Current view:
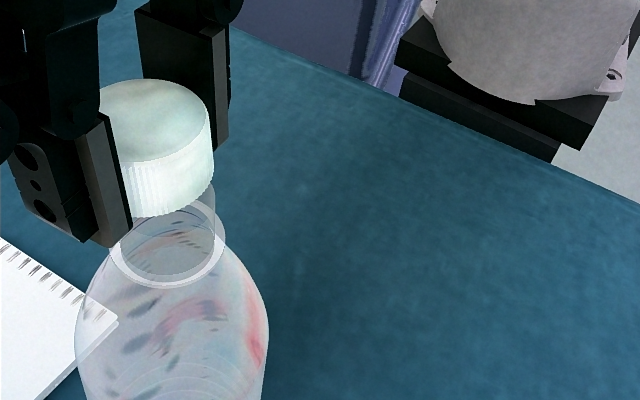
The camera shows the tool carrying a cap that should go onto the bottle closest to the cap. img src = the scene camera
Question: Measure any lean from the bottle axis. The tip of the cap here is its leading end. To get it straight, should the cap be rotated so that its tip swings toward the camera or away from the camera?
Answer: Away from the camera

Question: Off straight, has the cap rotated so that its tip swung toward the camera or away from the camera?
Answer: Toward the camera

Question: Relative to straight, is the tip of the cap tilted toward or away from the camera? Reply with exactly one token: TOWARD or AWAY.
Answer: TOWARD

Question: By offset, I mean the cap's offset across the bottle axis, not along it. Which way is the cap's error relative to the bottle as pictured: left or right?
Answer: Left

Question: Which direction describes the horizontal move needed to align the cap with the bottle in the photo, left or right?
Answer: Right

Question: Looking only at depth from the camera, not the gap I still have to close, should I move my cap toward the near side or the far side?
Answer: Toward the near side.

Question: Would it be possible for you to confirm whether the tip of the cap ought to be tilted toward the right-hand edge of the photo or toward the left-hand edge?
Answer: It ought to be tilted toward the left-hand edge.

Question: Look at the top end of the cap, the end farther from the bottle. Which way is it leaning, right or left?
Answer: Left
